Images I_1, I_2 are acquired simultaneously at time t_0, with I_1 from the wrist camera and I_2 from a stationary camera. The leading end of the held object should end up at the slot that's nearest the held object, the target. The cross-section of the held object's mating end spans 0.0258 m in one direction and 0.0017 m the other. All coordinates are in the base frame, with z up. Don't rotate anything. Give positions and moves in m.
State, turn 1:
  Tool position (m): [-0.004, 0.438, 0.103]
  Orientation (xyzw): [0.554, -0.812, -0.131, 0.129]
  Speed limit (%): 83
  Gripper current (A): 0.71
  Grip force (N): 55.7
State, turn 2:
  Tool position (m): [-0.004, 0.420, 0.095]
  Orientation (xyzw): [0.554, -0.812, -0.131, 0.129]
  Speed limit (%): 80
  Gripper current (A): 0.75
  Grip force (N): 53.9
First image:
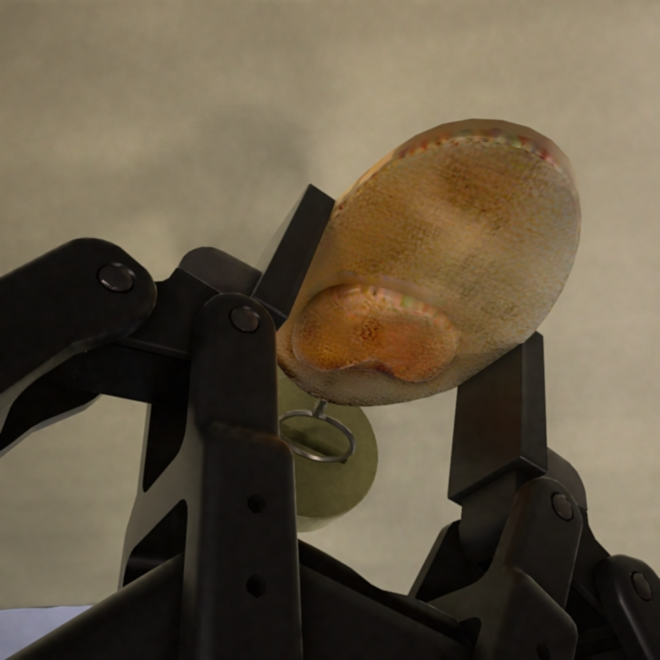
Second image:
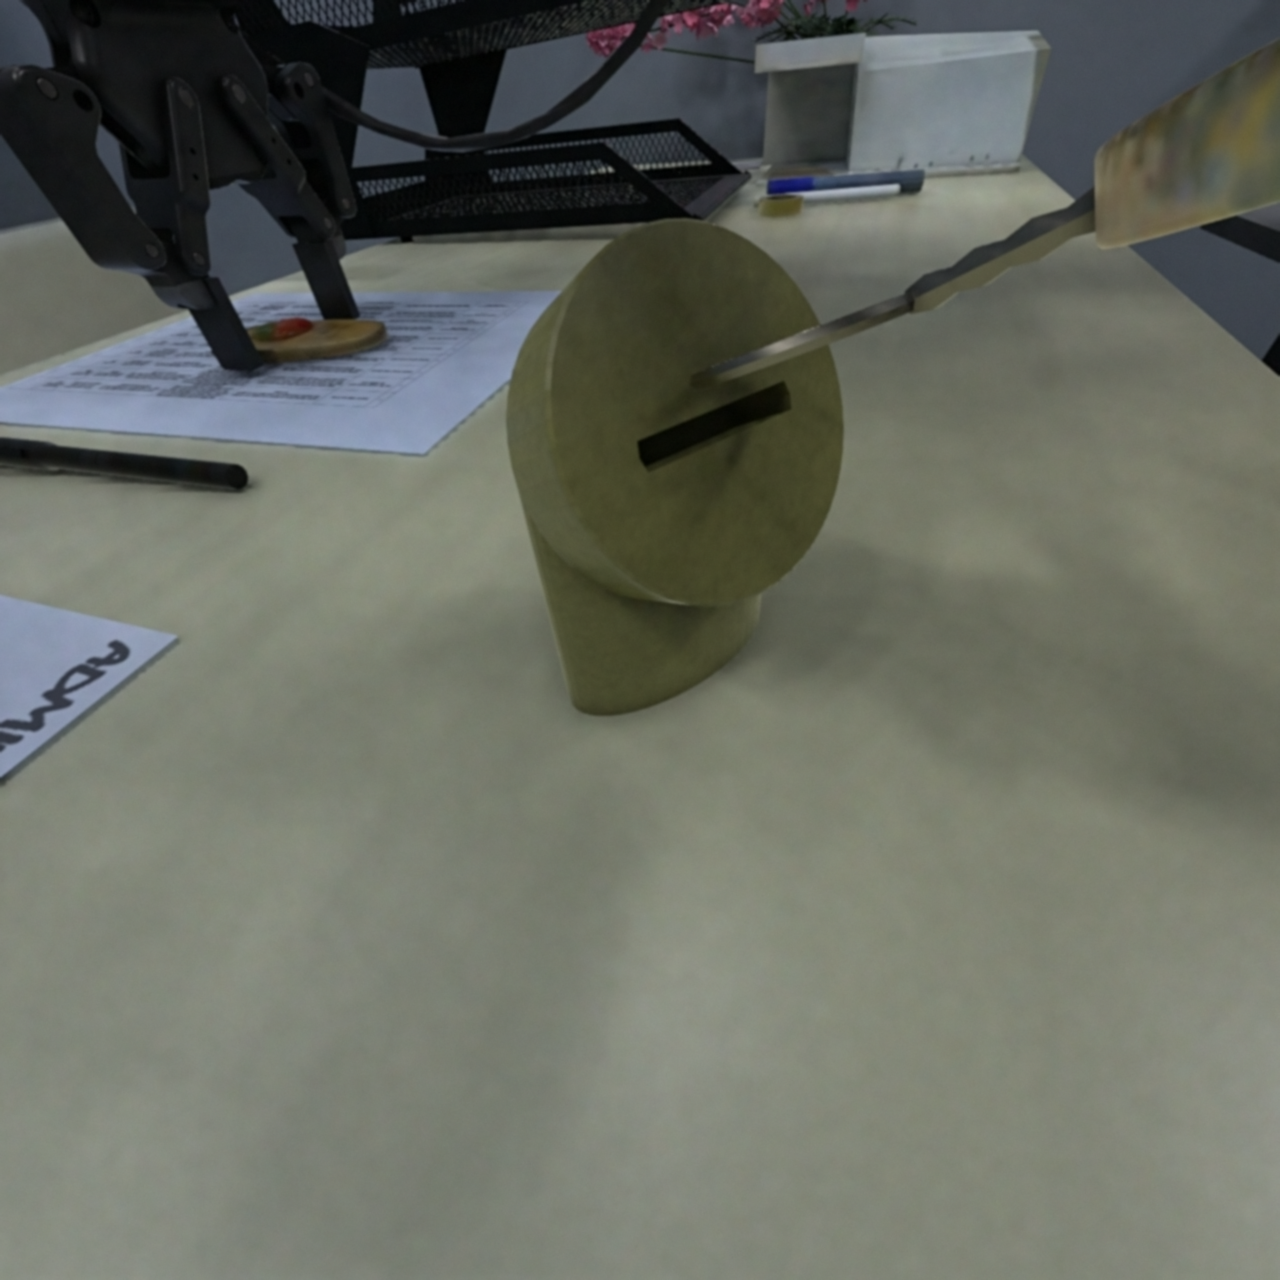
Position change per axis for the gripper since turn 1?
[0.000, -0.018, -0.008]

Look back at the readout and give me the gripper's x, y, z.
[-0.004, 0.420, 0.095]

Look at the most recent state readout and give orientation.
[0.554, -0.812, -0.131, 0.129]
